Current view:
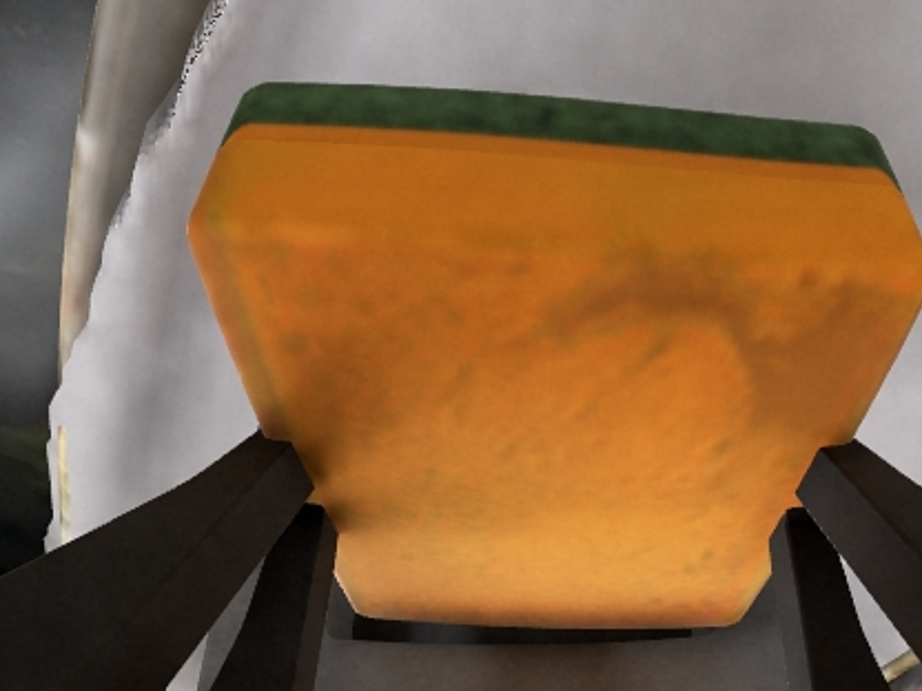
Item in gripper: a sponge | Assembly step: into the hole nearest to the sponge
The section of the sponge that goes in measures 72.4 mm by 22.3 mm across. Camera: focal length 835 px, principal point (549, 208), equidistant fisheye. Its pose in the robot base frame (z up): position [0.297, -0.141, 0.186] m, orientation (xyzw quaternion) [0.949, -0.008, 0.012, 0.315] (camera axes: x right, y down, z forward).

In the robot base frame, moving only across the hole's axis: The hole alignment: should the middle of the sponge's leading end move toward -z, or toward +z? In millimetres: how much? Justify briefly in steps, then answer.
Move to the right ≈ -5.4 mm, along [1.00, -0.02, 0.02]
Move further from the camera ≈ 0.6 mm, along [0.02, 0.00, -1.00]
z: -5.4 × 0.02 + 0.6 × -1.0 = -0.7 mm
So: -z, 0.7 mm
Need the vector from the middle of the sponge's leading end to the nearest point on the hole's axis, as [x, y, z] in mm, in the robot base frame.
[-5.4, 0.1, -0.7]
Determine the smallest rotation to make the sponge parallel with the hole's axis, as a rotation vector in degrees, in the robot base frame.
[-7, 0, 1]
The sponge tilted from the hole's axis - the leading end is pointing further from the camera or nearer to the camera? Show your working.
If it were straight, the sponge would be seen about 28° from end-on
It's seen about 21° from end-on
Its rear end leans 28 - 21 = 7° nearer to the camera, so its leading end points further from the camera
So: further
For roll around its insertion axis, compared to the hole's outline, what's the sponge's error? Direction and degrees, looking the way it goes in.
Clockwise 2°
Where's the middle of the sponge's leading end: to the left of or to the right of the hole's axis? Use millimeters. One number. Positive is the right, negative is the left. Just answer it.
5.4
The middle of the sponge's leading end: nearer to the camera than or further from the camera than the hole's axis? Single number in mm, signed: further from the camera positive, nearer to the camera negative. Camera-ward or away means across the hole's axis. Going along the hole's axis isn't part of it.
-0.6
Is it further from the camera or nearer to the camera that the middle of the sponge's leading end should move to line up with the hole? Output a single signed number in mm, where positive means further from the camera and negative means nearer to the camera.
0.6
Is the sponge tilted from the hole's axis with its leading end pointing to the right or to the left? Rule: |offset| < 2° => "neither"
neither
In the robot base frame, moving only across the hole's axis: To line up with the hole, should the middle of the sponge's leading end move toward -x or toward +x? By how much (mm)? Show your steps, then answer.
Move to the right ≈ -5.4 mm, along [1.00, -0.02, 0.02]
Move further from the camera ≈ 0.6 mm, along [0.02, 0.00, -1.00]
x: -5.4 × 1.0 + 0.6 × 0.02 = -5.4 mm
So: -x, 5.4 mm
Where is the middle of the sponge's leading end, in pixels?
(548, 578)
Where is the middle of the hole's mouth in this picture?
(520, 587)
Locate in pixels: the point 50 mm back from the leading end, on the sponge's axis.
(559, 452)
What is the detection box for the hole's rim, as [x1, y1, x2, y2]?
[322, 526, 719, 638]
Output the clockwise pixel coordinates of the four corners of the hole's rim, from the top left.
(337, 529), (702, 526), (719, 636), (322, 638)
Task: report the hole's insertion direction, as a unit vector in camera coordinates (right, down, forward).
[-0.01, 0.80, 0.60]
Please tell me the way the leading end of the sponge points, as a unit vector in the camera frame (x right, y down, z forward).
[-0.03, 0.72, 0.69]
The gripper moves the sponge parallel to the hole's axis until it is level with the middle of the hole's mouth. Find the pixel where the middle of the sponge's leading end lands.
(548, 589)
